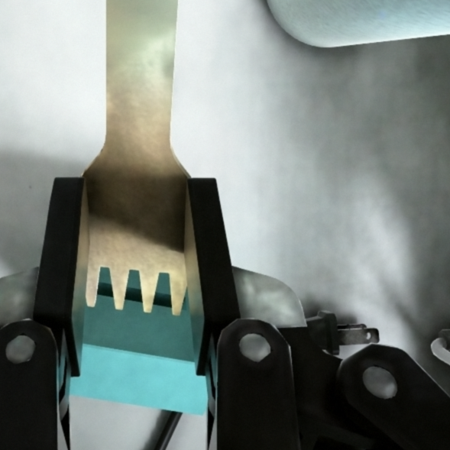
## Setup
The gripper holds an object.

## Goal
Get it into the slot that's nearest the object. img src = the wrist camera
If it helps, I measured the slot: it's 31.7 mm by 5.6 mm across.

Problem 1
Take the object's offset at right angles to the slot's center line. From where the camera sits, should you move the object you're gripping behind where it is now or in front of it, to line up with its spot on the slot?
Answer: Behind
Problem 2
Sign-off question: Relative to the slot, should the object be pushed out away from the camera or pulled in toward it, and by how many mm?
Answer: Out away from the camera, 22.5 mm
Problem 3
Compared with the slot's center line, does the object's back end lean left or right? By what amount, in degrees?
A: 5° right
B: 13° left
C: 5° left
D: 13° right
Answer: B
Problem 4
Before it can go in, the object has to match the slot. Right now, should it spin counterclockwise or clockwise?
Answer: counterclockwise
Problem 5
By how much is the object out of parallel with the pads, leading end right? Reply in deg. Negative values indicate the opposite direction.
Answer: -2
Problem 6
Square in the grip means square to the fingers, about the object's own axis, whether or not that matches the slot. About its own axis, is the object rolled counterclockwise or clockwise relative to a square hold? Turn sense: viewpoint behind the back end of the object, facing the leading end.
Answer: clockwise
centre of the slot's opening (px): (138, 295)
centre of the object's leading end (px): (133, 308)
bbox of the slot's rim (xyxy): [88, 280, 186, 310]
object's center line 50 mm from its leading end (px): (138, 141)
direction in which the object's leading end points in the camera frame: [-0.02, 0.87, 0.49]
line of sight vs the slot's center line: 46°
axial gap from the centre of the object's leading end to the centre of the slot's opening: 16.6 mm
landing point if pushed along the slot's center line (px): (119, 348)
